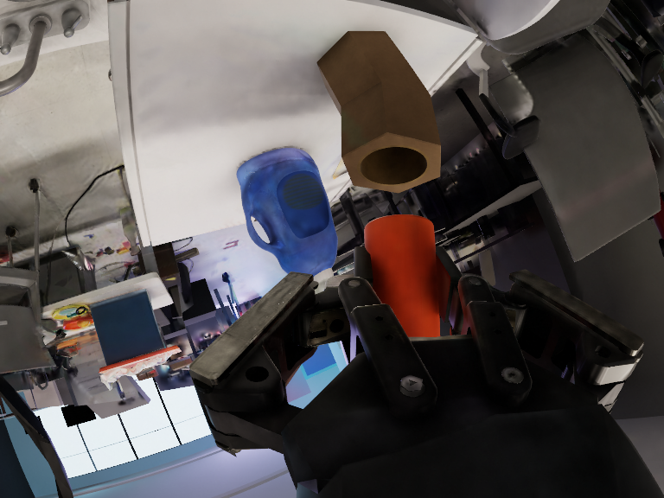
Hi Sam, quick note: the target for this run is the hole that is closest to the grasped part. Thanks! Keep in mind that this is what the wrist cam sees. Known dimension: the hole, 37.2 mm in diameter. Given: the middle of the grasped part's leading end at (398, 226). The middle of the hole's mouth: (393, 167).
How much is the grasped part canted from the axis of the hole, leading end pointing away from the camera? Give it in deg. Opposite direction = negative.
-4
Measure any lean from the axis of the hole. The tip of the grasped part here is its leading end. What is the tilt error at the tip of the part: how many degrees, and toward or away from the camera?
4° toward the camera
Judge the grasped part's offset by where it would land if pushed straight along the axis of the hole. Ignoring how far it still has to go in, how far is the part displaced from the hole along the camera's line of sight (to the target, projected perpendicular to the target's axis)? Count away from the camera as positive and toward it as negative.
-2 mm
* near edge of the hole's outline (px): (391, 147)
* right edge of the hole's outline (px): (427, 164)
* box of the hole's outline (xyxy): [360, 146, 427, 184]
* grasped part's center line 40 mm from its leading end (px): (402, 306)
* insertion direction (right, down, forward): [0.01, -0.94, 0.35]
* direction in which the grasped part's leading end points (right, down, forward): [0.01, -0.96, 0.28]
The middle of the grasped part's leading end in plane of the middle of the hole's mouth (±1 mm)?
no
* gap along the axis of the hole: 37 mm
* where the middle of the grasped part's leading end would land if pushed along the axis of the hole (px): (393, 164)
